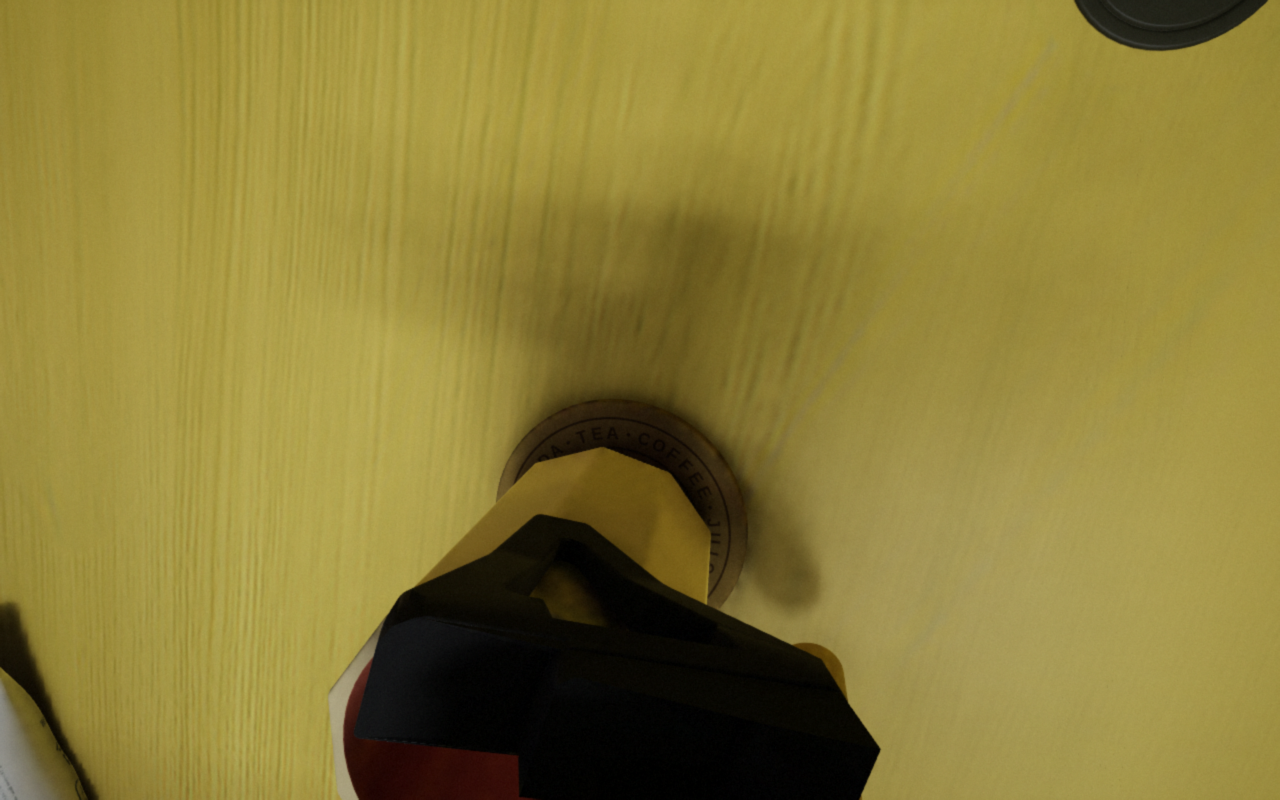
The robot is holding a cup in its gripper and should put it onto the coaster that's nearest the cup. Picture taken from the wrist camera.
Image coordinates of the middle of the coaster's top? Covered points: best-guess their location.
[615, 528]

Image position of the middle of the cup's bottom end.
[602, 552]

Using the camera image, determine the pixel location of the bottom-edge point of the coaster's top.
[616, 646]

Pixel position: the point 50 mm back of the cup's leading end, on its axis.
[567, 629]

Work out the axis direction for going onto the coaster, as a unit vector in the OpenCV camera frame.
[0.21, -0.20, 0.96]

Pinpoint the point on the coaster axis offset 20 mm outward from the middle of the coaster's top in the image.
[601, 550]

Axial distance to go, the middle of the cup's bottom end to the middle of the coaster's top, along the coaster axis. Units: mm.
8.7 mm

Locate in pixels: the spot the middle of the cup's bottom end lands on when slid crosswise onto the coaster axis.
[609, 537]

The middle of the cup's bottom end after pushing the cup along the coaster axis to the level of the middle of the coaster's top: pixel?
[608, 542]

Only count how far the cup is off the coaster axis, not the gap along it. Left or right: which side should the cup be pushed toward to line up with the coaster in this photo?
right

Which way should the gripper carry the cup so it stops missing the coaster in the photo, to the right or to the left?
It should carry it to the right.

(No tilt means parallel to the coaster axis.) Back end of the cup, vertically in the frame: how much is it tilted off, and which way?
2°, down

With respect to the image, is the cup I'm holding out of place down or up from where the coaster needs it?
down
